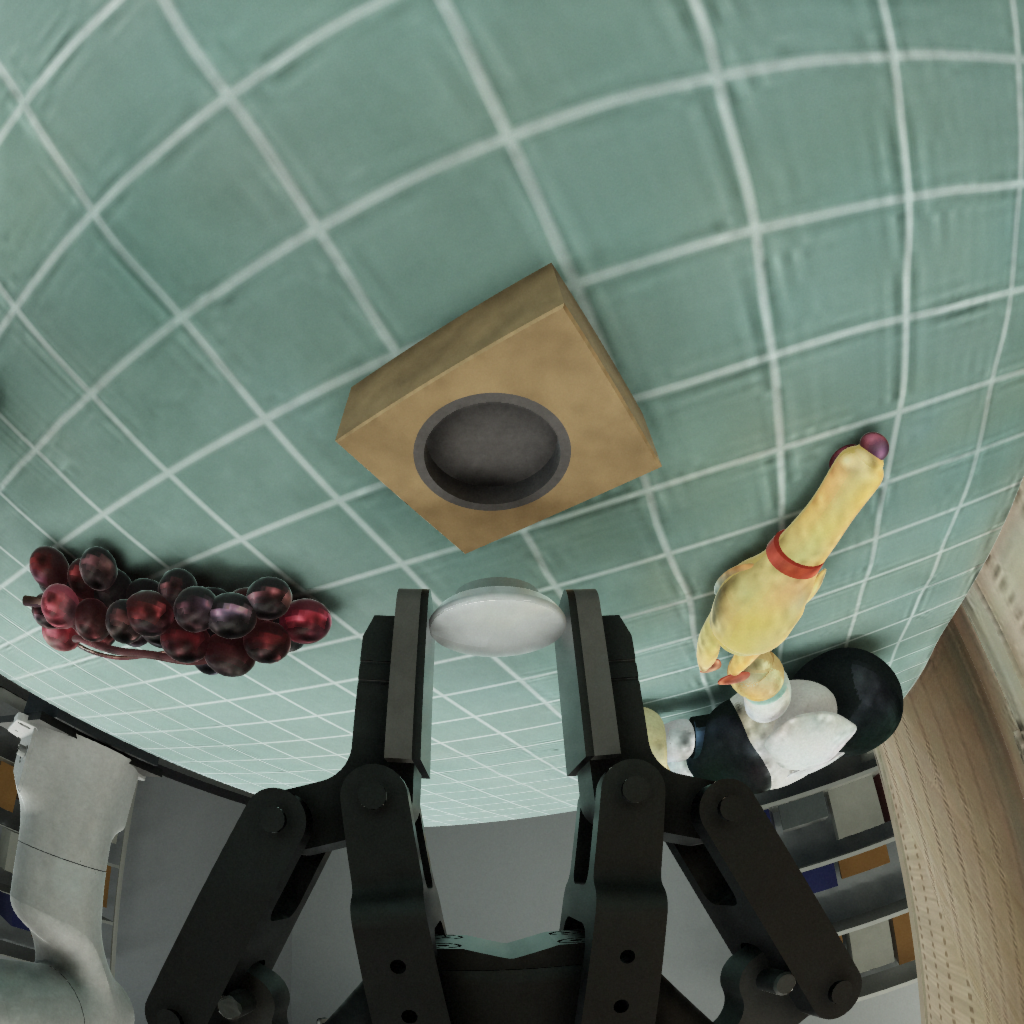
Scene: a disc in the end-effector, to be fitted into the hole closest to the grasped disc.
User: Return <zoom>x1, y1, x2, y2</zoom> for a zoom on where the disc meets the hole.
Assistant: <zoom>280, 220, 720, 660</zoom>
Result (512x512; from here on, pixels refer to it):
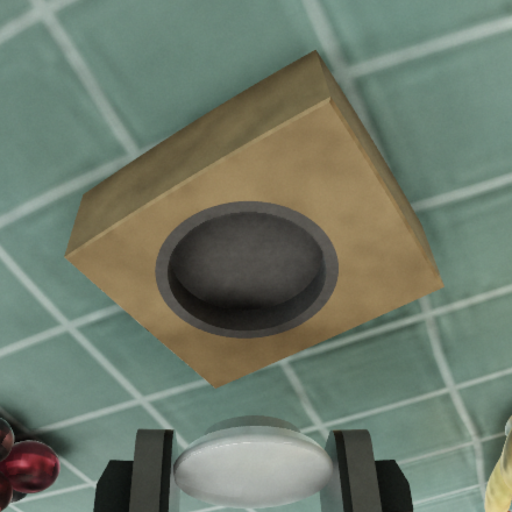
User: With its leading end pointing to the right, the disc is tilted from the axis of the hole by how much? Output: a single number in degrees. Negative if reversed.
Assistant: 0
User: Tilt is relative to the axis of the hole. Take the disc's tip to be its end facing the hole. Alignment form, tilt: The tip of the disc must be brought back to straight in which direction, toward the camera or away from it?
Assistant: The tip must be brought back 4° away from the camera.
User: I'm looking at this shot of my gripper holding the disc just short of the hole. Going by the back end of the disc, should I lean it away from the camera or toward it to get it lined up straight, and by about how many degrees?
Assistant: Toward the camera, 4°
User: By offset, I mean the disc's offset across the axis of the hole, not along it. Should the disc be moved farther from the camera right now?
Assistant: No
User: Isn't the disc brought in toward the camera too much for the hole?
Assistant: No
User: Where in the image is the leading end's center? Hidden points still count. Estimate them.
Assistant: (252, 441)
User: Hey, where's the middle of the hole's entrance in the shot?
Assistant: (247, 276)
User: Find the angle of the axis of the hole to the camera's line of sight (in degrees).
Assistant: 42°
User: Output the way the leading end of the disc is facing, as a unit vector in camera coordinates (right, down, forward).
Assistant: [-0.04, -0.79, 0.61]
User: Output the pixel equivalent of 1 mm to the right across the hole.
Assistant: 4.9
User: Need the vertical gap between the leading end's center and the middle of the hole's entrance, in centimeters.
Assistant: 2.99 cm
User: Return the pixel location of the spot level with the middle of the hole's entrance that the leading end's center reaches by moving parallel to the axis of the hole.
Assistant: (247, 326)
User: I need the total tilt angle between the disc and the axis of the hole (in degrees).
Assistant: 4°
